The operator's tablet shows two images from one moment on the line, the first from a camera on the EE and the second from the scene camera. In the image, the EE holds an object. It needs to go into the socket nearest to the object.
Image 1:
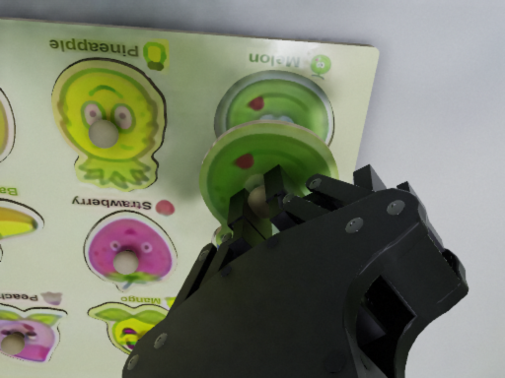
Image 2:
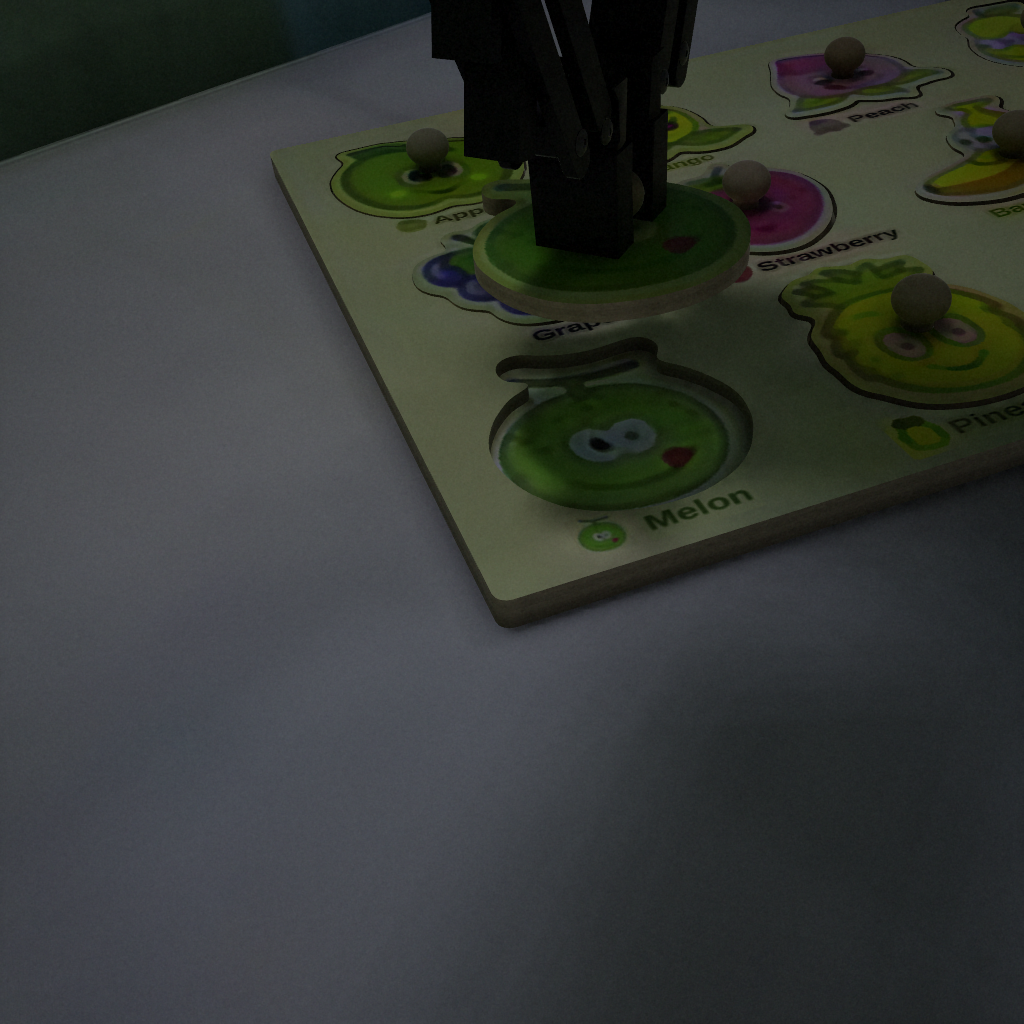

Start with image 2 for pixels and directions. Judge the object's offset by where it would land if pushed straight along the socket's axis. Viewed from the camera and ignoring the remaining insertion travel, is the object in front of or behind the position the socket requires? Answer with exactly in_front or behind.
behind

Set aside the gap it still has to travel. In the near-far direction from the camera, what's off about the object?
It's too far from the camera.

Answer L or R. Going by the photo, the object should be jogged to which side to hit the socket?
R
